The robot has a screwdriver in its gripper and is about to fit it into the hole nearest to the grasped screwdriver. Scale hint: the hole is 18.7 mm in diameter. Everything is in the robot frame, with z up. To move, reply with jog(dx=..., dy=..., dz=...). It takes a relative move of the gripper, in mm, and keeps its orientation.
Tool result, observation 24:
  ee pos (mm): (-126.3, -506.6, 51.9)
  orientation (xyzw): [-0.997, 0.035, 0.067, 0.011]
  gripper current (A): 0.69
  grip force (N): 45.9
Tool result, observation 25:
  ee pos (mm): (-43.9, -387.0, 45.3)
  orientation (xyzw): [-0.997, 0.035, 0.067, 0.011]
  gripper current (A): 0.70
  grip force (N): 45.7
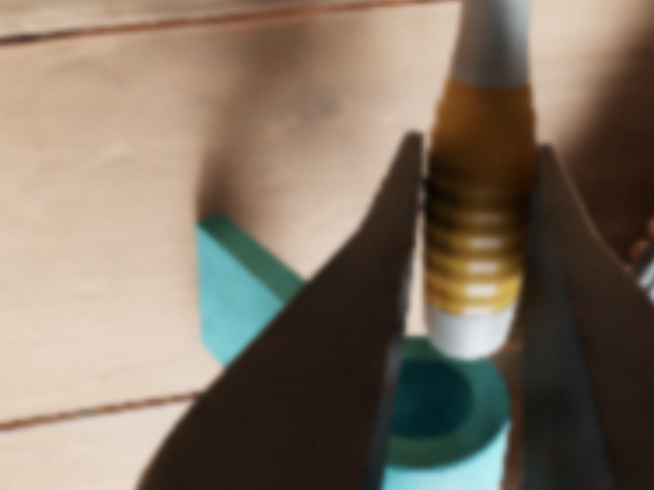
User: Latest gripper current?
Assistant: 0.70 A

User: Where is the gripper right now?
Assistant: (-43.9, -387.0, 45.3)

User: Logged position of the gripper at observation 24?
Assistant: (-126.3, -506.6, 51.9)
